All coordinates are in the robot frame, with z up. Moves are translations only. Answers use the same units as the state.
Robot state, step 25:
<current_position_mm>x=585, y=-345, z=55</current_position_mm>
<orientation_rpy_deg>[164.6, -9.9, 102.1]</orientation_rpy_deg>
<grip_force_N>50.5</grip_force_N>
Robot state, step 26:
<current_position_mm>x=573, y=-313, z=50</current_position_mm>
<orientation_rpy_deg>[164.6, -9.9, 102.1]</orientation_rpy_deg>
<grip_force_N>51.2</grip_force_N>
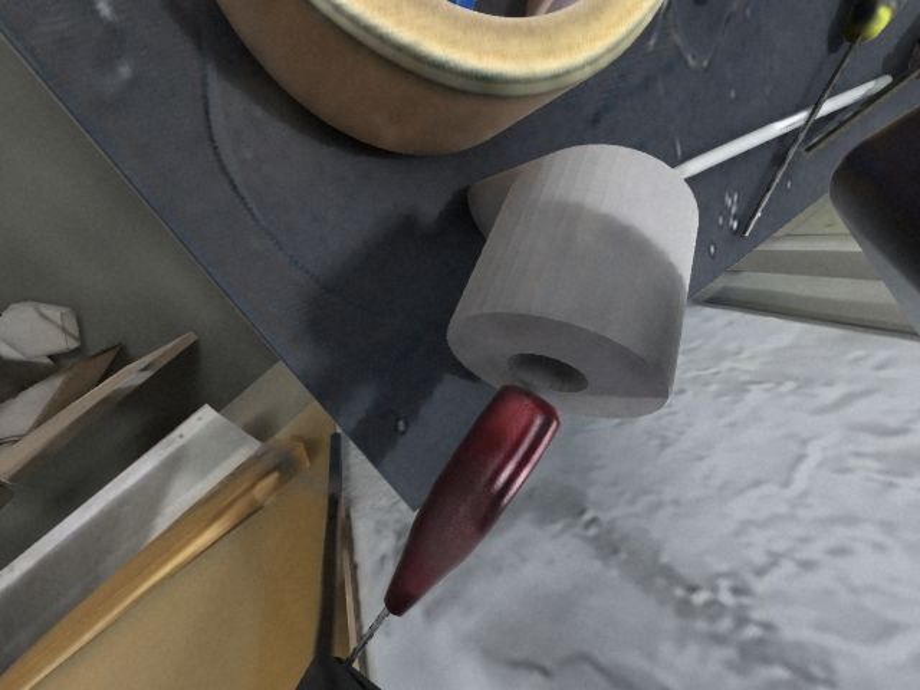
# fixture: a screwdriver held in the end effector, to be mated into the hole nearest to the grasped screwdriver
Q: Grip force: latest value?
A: 51.2 N
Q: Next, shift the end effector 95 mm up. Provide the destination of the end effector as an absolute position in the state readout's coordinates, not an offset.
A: x=573, y=-313, z=145
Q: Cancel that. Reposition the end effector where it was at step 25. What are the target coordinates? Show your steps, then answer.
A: Now at x=573, y=-313, z=50
Move by x=12, y=-32, z=5
x: 573 + 12 = 585
y: -313 - 32 = -345
z: 50 + 5 = 55
So: x=585, y=-345, z=55
